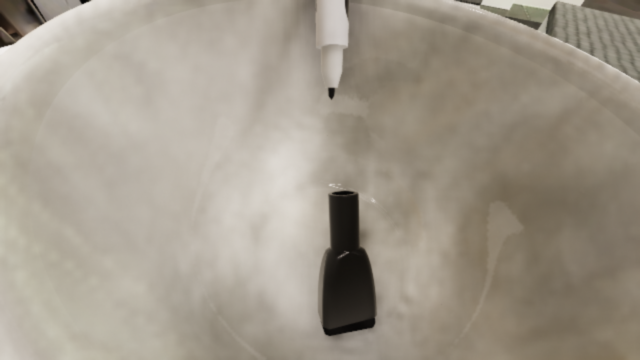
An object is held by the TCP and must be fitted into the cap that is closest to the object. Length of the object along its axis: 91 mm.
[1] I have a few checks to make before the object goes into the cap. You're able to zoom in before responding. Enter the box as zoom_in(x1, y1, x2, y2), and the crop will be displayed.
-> zoom_in(160, 0, 470, 310)
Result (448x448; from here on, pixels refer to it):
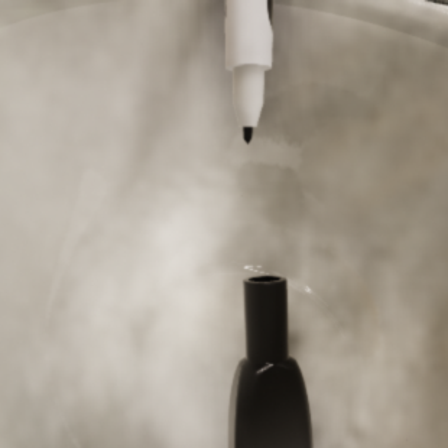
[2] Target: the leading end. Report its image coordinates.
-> [247, 145]
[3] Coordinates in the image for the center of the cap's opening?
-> [264, 279]
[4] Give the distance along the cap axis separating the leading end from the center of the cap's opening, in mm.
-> 31 mm
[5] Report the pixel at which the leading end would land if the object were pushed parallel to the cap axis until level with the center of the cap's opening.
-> [252, 276]
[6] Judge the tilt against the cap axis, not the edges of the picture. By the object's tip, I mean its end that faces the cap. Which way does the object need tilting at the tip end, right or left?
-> Right
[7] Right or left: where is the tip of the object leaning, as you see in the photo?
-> left
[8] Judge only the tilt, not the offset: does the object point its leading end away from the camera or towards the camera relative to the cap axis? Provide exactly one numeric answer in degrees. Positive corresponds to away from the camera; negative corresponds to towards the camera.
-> 11
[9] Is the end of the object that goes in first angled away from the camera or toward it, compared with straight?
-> away
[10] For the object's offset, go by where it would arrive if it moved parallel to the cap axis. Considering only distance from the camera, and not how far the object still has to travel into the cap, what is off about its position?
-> It is too far from the camera
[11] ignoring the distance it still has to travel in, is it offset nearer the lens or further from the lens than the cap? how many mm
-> further from the lens, 5 mm
